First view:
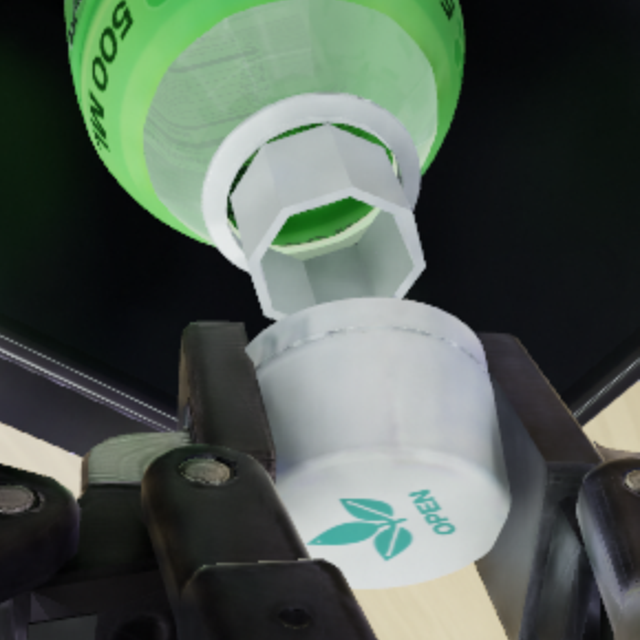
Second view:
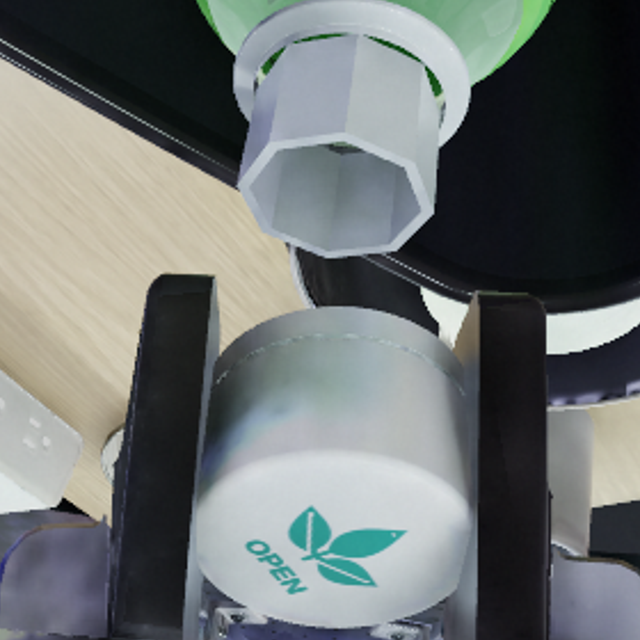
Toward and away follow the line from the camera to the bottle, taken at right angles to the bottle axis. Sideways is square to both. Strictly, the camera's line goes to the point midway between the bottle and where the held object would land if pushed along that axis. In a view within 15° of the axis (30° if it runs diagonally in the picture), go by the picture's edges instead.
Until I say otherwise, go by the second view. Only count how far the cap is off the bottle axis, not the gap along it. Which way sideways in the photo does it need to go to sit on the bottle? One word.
left
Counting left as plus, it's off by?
-3.4 mm
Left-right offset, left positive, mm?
-3.4 mm
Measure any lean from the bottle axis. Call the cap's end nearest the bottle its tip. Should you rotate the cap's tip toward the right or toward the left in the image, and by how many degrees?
Toward the right, 4°
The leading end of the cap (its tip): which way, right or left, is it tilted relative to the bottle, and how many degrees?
Left, 4°
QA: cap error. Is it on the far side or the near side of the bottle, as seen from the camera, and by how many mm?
Far side, 2.5 mm
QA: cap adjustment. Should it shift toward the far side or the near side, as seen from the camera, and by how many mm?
Near side, 2.5 mm
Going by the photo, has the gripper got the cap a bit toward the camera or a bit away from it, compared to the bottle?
A bit away from the camera, 2.5 mm.
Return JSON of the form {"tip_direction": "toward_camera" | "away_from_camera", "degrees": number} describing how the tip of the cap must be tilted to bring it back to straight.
{"tip_direction": "toward_camera", "degrees": 14}
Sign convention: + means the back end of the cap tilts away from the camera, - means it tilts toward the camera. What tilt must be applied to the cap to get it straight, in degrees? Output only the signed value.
+14
